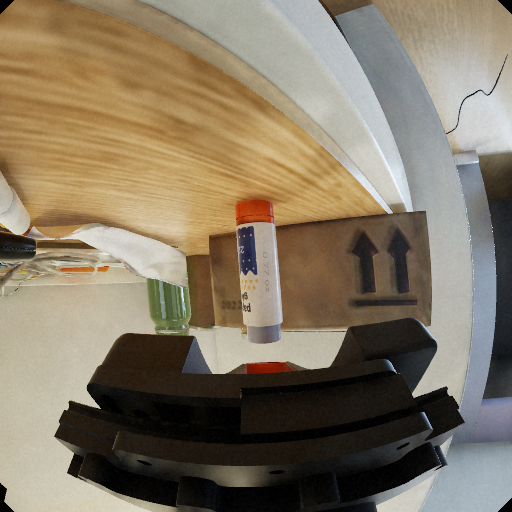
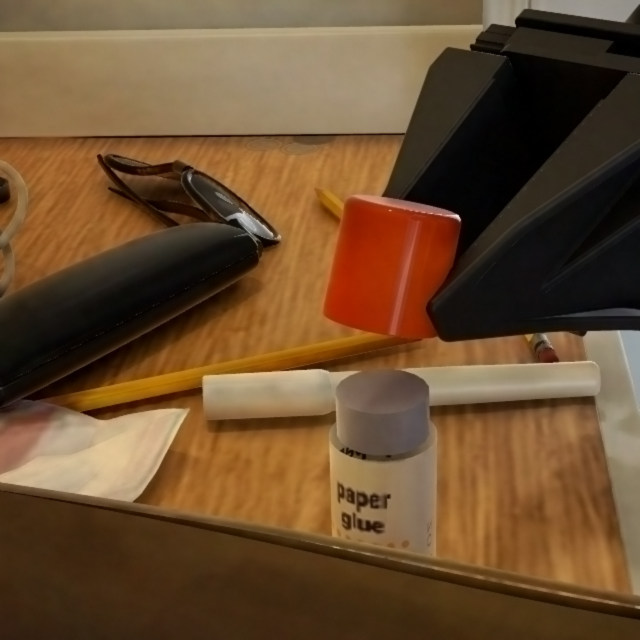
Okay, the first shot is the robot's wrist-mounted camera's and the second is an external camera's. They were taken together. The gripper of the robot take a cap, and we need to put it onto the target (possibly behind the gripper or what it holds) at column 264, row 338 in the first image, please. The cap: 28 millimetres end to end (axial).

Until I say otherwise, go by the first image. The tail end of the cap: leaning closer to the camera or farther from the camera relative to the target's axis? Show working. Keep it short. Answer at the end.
Leading end at (265, 362)
10 mm back along its center line: (265, 377)
If it were straight, that would be at (266, 375)
The difference has a component of 2.0 px closer to the camera
At about 0.6 px/mm, that's 2.0 / 0.6 = 3.3 mm
Its tail end leans asin(3.3 / 10) = 19° that way, so its leading end points farther from the camera
=> Closer

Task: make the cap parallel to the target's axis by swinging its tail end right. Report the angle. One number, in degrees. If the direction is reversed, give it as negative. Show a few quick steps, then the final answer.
Leading end at (265, 362)
10 mm back along its center line: (265, 377)
If it were straight, that would be at (266, 375)
The difference has a component of 0.4 px left
At about 1.48 px/mm, that's 0.4 / 1.48 = 0.3 mm
Its tail end leans asin(0.3 / 10) = 2° that way, so its leading end points right
=> 2

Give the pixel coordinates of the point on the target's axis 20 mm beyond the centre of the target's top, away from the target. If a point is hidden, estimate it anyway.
(265, 366)

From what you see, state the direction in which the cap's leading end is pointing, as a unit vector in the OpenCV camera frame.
[-0.02, -0.92, 0.39]

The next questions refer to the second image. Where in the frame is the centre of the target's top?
(382, 390)

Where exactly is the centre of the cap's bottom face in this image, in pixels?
(380, 324)

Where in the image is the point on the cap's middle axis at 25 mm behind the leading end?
(400, 215)

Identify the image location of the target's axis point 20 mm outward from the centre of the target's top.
(380, 312)

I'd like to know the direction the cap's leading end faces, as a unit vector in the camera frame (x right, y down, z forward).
[-0.17, 0.97, 0.17]

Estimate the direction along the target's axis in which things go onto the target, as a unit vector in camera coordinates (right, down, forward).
[0.04, 0.90, 0.43]

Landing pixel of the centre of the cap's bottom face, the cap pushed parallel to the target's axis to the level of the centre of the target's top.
(382, 390)

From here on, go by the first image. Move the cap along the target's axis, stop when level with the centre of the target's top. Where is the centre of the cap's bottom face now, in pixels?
(264, 338)
